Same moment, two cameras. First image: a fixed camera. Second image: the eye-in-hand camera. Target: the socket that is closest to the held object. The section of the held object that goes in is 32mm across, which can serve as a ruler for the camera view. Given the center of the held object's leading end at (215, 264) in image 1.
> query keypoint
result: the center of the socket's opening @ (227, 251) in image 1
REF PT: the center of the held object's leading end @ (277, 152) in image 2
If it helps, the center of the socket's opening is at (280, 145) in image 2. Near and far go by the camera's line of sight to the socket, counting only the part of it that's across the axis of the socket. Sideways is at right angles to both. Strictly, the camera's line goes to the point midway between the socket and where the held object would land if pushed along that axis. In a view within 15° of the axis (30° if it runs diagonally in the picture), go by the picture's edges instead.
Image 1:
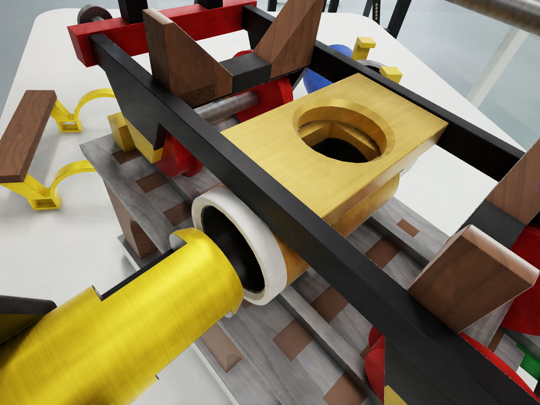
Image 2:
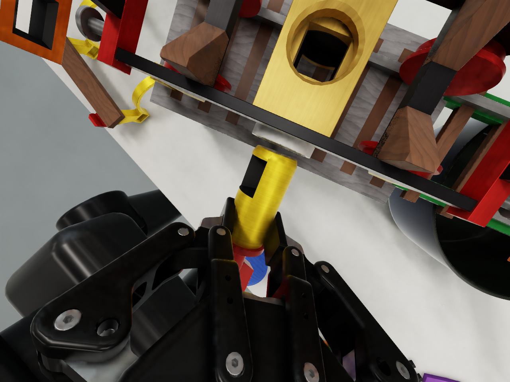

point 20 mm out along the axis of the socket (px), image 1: (174, 288)
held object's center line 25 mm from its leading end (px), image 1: (146, 316)
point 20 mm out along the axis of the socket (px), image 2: (268, 173)
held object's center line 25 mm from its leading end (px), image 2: (263, 186)
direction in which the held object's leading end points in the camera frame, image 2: [0.36, -0.89, -0.27]
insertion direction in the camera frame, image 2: [0.39, -0.89, -0.24]
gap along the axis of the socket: 0.0050 m
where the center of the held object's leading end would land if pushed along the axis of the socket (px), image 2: (280, 145)
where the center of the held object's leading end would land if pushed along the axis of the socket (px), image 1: (227, 255)

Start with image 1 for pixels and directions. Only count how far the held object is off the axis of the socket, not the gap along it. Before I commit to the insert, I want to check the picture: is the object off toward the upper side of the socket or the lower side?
It's off toward the lower side in the picture.

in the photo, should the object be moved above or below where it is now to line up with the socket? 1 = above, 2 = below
1

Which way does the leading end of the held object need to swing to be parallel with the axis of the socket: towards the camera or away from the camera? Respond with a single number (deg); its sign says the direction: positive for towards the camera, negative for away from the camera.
-1

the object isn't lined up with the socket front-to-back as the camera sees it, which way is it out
back, away from the camera

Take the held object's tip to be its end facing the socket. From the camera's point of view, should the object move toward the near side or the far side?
Toward the near side.
